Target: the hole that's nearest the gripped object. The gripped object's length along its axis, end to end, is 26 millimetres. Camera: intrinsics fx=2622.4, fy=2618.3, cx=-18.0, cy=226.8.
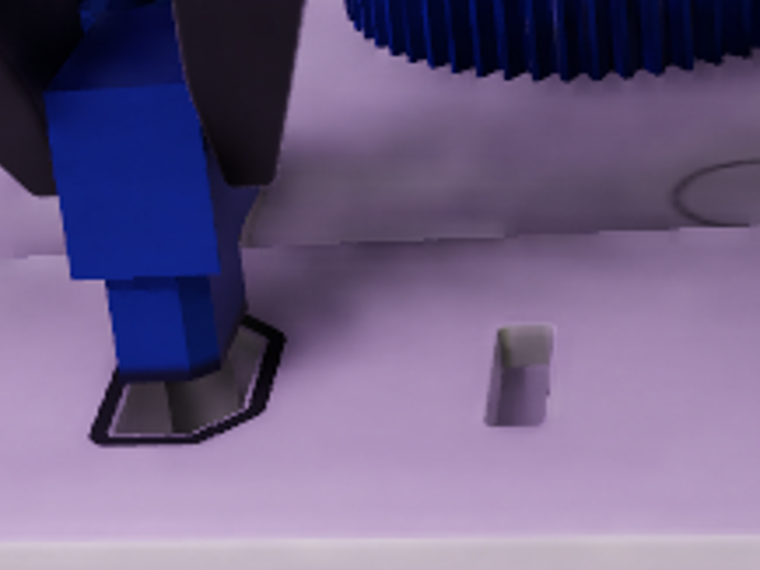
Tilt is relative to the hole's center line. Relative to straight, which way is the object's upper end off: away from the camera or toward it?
Its upper end is off away from the camera.
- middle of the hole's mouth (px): (192, 375)
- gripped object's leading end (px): (187, 339)
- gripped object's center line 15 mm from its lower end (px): (163, 172)
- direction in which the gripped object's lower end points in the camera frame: [0.16, 0.93, 0.34]
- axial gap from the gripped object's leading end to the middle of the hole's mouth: 3.4 mm
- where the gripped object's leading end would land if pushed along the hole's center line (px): (193, 374)
